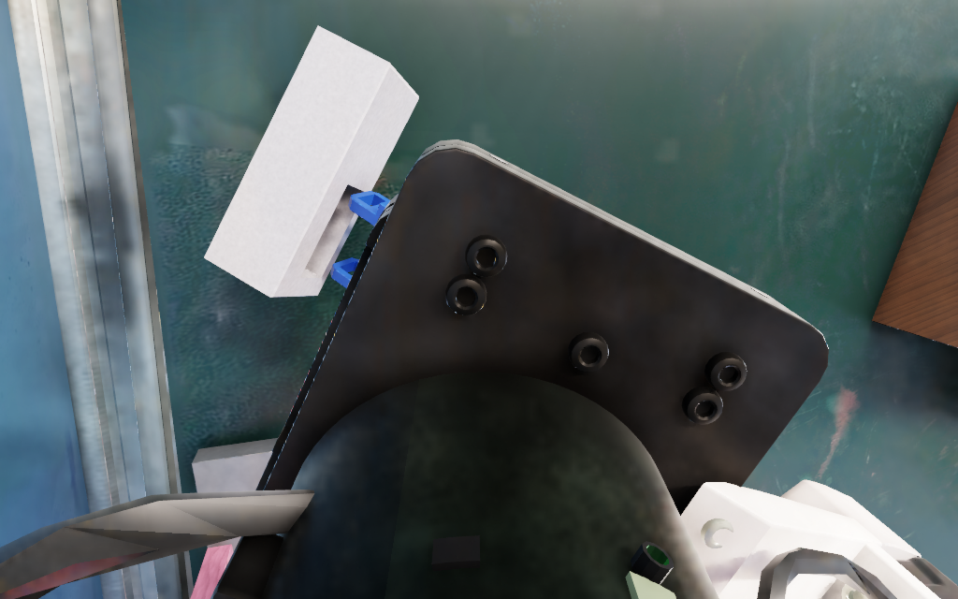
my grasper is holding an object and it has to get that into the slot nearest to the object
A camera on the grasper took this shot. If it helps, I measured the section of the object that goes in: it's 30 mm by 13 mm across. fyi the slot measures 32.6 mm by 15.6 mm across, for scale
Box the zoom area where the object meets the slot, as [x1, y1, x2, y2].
[220, 120, 430, 330]
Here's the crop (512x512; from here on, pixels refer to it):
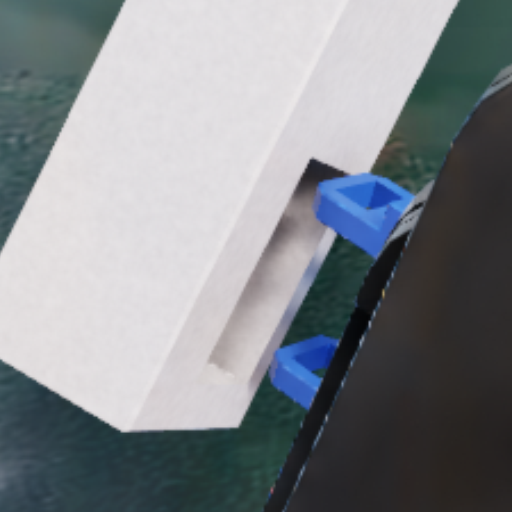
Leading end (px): [315, 273]
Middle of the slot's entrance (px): [277, 276]
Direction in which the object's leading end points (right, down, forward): [-0.79, -0.52, 0.32]
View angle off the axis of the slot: 68 degrees
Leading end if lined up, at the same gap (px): [289, 283]
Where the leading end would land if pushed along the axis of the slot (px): [303, 267]
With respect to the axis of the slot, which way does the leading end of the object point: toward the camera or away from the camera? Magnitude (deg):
Away, 11 degrees
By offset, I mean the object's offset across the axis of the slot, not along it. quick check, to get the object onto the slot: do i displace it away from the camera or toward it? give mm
toward the camera, 6.4 mm
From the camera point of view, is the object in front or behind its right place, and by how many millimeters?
Behind, 6.4 mm
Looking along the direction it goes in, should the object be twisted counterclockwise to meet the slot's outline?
No.
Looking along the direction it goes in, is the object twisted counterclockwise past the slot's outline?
Yes.
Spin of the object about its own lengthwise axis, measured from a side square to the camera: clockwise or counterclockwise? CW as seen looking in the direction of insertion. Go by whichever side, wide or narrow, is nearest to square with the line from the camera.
Counterclockwise
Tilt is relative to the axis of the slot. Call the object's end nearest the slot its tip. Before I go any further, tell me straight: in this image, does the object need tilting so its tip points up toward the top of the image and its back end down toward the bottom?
No
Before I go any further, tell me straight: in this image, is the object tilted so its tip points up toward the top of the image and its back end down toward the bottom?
Yes
